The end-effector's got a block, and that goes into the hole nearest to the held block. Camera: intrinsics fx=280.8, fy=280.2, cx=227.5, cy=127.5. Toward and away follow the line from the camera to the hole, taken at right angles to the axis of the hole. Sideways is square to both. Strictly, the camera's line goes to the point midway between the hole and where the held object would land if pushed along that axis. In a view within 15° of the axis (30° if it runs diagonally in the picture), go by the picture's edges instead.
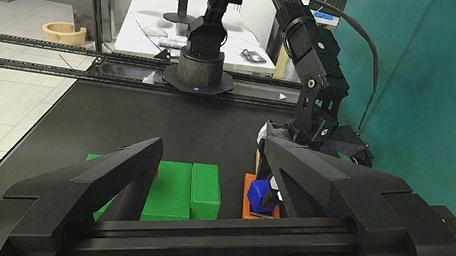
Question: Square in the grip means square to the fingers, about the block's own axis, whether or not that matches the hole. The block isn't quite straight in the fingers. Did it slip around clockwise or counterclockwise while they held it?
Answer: It slipped around counterclockwise, 11 degrees.
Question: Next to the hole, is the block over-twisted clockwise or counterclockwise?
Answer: counterclockwise
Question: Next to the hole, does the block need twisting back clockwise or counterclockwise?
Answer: clockwise
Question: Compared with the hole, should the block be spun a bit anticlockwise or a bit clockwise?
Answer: clockwise
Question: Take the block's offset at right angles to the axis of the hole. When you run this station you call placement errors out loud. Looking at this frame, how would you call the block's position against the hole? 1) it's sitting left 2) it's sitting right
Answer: 1
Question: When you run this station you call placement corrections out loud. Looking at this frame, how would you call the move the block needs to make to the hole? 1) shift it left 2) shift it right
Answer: 2
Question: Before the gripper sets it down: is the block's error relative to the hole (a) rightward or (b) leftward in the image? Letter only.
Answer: b
